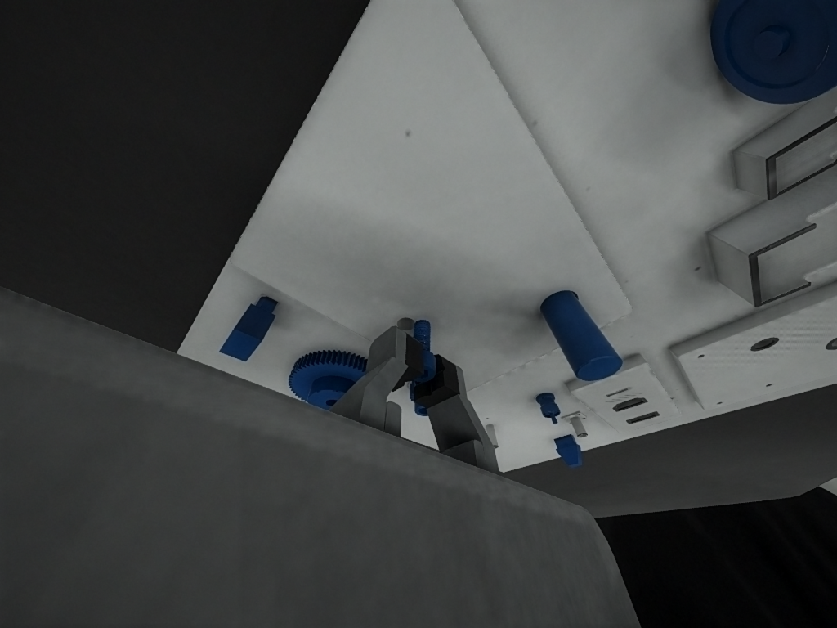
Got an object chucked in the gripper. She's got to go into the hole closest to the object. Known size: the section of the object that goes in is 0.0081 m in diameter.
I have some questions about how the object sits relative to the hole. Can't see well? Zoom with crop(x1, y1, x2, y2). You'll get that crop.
crop(360, 290, 460, 390)
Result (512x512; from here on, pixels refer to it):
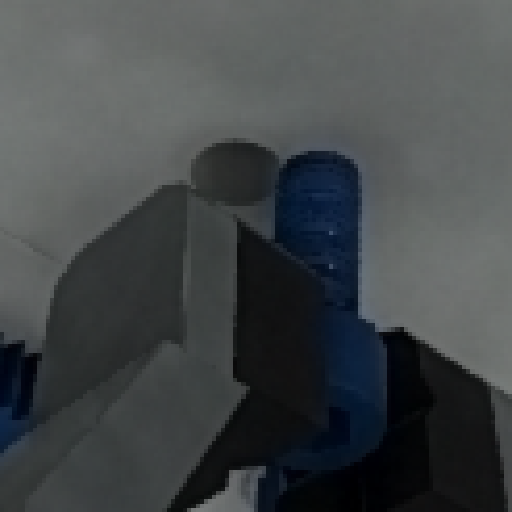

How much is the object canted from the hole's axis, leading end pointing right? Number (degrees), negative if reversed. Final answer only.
4

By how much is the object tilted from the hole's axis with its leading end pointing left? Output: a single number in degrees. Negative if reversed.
-4

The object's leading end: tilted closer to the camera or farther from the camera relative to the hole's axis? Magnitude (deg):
1° farther

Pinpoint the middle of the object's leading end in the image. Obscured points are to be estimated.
(319,179)

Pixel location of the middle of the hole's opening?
(237,175)

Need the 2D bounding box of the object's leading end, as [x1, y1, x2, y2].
[277, 149, 360, 208]

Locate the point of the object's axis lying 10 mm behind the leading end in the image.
(315,257)

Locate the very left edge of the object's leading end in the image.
(276,178)

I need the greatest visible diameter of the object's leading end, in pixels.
83

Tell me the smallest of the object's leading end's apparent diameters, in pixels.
59

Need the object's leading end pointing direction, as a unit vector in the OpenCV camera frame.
[0.04, -0.68, 0.73]

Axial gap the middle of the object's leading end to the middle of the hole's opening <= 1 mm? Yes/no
Yes

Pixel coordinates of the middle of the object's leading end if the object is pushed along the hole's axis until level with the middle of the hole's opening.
(318,172)
